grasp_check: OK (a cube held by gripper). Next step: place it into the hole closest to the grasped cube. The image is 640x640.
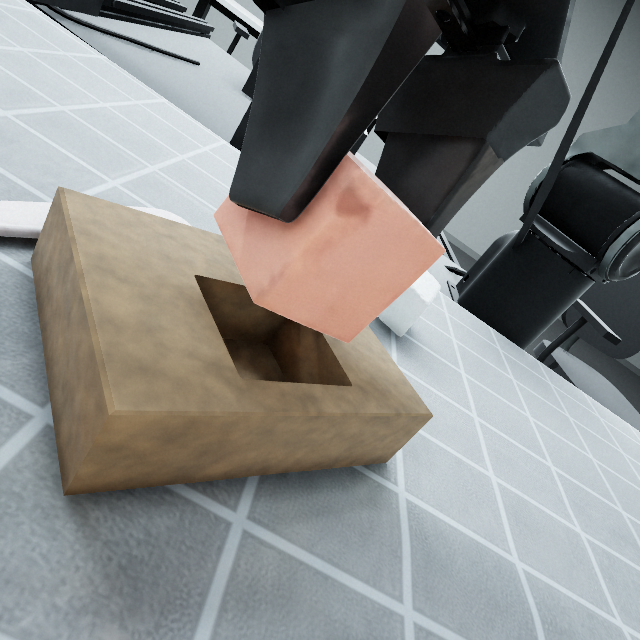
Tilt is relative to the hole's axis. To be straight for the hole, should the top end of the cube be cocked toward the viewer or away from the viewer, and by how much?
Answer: Toward the viewer, 6°
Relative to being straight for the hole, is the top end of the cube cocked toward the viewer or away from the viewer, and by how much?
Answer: Away from the viewer, 6°
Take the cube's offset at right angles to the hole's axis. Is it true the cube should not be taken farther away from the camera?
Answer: Yes
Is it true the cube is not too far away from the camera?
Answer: No
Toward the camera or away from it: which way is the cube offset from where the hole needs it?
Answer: Away
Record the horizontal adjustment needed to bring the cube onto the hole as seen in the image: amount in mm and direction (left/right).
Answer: 6.1 mm right
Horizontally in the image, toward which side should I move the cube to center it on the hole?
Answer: The right.
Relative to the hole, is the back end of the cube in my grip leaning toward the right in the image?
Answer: Yes
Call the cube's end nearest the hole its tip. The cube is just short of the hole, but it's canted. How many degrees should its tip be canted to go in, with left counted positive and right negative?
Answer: -8°
